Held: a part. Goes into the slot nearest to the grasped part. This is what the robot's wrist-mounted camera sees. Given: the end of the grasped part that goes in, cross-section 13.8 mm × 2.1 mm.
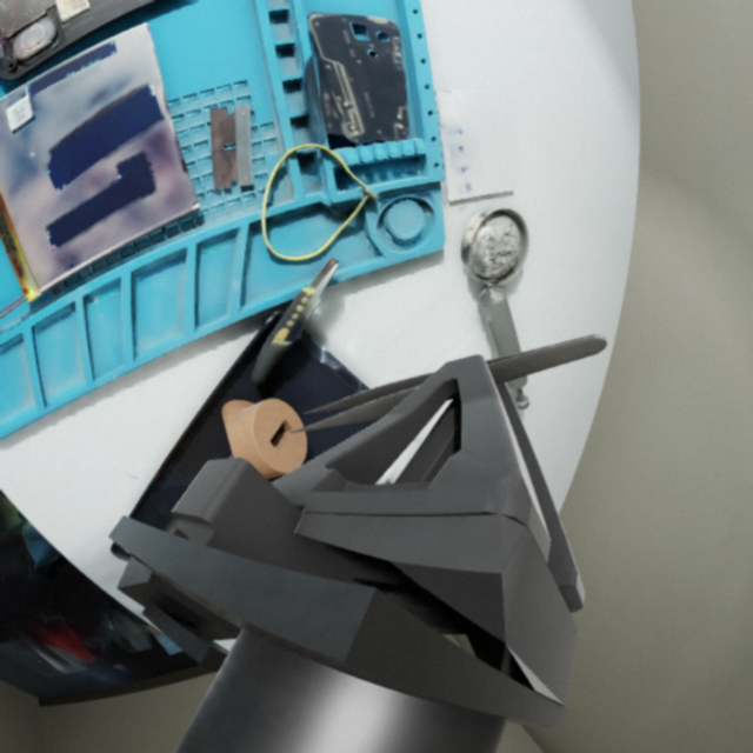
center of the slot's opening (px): (281, 435)
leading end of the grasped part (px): (296, 423)
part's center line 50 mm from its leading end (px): (382, 401)
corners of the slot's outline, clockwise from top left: (285, 419), (292, 429), (278, 452), (269, 441)
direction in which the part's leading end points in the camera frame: [-0.80, 0.24, 0.56]
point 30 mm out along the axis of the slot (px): (326, 419)
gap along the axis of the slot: 18.9 mm
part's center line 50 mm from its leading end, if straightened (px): (387, 390)
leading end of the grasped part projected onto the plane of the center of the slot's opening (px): (269, 432)
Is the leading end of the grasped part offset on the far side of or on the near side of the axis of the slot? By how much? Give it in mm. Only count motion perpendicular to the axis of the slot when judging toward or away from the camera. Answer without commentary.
near side, 8.3 mm
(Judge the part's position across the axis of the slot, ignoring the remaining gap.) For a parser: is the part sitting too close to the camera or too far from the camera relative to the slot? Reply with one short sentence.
It is too close to the camera.
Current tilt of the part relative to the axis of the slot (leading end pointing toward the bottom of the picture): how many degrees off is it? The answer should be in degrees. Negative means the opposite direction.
-4
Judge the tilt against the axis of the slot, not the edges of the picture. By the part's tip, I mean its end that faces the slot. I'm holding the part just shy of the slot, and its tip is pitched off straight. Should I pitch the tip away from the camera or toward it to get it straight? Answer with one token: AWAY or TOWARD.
TOWARD
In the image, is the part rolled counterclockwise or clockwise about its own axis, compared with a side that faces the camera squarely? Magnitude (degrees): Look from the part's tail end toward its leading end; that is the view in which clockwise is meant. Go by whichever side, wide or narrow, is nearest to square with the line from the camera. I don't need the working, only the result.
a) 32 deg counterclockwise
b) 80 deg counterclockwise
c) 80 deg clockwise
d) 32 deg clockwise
a
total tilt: 9 deg
